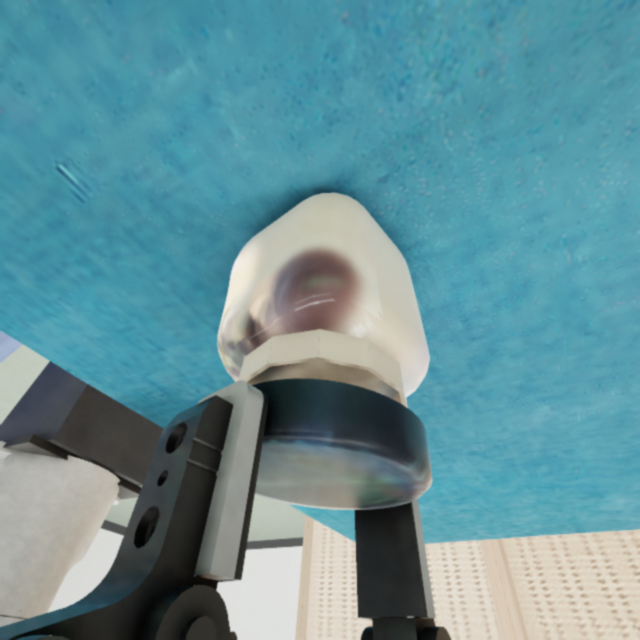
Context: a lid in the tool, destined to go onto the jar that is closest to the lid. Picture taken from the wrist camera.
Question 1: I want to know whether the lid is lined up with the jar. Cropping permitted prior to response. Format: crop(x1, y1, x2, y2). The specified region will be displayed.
crop(170, 210, 480, 520)
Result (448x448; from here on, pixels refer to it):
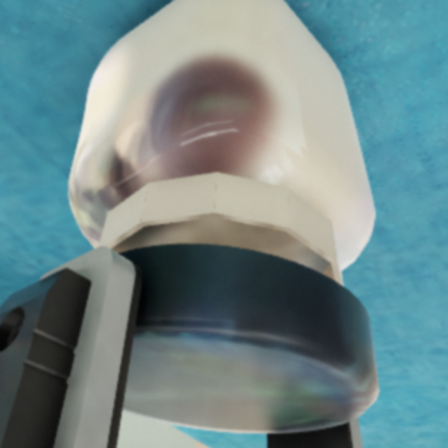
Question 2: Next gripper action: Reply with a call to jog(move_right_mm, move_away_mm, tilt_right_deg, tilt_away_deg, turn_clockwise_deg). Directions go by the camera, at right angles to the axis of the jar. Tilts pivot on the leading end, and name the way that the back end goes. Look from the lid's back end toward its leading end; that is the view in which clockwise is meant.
jog(0.5, 5.2, 3, -4, 0)
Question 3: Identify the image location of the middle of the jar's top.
x=217, y=292
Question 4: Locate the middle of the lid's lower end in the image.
x=213, y=324
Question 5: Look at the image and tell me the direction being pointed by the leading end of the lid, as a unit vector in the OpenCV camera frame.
[0.11, -0.75, 0.65]
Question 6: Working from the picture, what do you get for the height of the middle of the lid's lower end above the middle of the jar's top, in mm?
11.0 mm
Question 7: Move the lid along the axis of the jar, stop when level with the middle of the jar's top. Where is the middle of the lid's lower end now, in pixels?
x=216, y=280
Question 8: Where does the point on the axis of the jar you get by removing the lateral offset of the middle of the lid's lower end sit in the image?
x=214, y=335
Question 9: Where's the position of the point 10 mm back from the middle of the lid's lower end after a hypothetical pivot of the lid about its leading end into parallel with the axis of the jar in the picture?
x=209, y=370
